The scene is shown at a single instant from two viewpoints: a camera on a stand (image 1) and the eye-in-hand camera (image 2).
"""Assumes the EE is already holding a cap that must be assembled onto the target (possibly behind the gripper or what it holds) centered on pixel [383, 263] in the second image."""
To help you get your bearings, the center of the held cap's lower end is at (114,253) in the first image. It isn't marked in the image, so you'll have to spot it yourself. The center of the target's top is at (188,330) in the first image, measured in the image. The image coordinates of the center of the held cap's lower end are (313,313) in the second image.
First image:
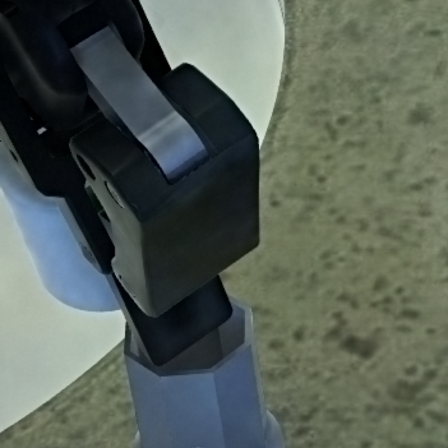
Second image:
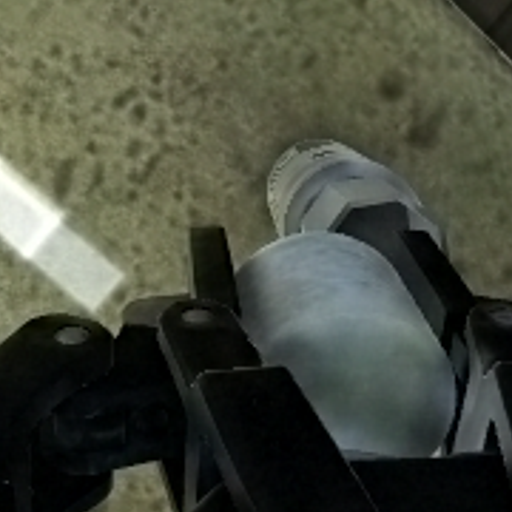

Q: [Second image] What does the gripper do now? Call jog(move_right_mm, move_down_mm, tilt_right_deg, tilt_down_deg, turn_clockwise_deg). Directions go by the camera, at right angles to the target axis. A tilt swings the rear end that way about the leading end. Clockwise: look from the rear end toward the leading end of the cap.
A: jog(16.2, -6.5, -3, -10, 0)
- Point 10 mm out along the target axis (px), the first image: (182,297)
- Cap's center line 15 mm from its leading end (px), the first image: (96,209)
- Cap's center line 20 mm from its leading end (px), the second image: (330,363)
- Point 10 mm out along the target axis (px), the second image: (393,274)
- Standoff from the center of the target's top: 15.7 mm
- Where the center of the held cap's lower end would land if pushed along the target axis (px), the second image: (305,293)
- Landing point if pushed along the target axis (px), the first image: (124,305)
